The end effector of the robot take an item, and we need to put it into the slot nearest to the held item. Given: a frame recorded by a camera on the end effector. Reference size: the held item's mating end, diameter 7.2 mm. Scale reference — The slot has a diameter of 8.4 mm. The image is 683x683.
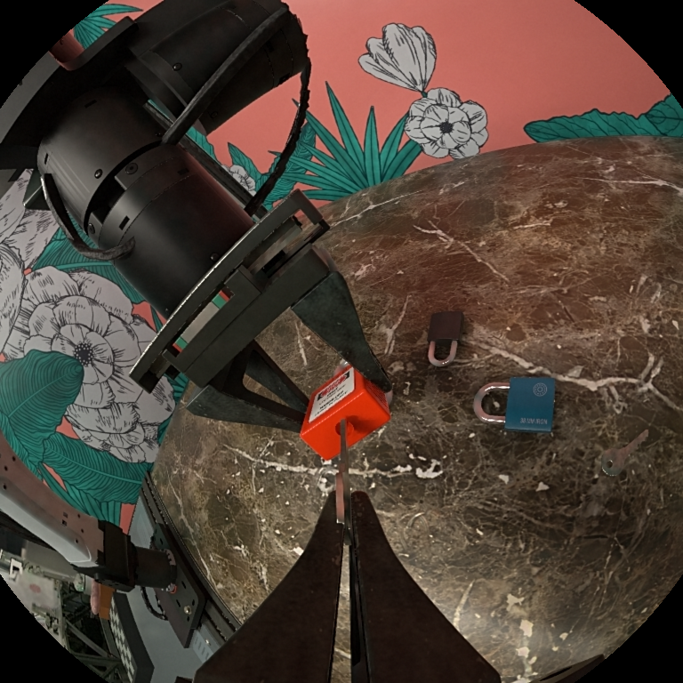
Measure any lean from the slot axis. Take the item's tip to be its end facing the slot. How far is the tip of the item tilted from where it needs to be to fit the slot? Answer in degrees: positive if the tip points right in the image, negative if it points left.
-2°
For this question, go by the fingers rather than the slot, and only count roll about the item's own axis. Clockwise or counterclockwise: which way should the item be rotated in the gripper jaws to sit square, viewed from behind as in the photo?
Clockwise
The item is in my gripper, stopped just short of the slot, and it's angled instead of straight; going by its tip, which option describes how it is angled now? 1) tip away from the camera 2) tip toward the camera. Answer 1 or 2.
2
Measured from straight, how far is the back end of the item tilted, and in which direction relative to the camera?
10°, away from the camera
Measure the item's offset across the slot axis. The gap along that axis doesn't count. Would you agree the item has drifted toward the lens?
Yes
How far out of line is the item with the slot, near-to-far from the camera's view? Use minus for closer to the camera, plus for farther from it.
-5.0 mm
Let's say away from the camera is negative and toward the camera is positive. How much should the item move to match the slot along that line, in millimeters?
-5.0 mm
